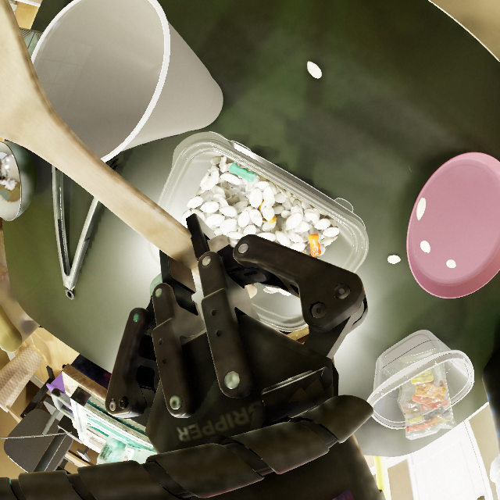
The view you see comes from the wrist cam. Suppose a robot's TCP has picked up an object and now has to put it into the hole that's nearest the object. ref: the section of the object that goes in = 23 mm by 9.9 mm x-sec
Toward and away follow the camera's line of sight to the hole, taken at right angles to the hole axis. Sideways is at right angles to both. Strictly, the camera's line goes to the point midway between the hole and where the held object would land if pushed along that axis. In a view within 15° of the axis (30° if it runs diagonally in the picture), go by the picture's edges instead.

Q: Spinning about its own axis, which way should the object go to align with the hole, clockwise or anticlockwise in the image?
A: It should go clockwise.
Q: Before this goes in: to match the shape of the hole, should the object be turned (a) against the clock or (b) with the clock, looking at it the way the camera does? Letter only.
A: b
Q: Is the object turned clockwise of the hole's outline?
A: No.
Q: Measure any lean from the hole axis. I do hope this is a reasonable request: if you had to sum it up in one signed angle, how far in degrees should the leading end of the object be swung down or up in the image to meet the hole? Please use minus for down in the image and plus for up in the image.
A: -3°
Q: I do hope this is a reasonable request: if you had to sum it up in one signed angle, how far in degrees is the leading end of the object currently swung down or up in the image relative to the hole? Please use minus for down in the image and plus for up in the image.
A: +3°
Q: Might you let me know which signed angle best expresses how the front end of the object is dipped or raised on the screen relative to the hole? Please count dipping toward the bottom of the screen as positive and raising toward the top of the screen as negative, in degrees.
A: -3°
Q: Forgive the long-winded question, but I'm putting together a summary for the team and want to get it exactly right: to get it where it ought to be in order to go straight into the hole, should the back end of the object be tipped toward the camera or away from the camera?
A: Away
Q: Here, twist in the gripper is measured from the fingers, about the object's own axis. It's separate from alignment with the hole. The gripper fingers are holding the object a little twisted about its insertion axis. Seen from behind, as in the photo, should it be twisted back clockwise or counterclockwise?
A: Clockwise
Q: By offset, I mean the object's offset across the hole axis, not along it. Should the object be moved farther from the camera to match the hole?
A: No
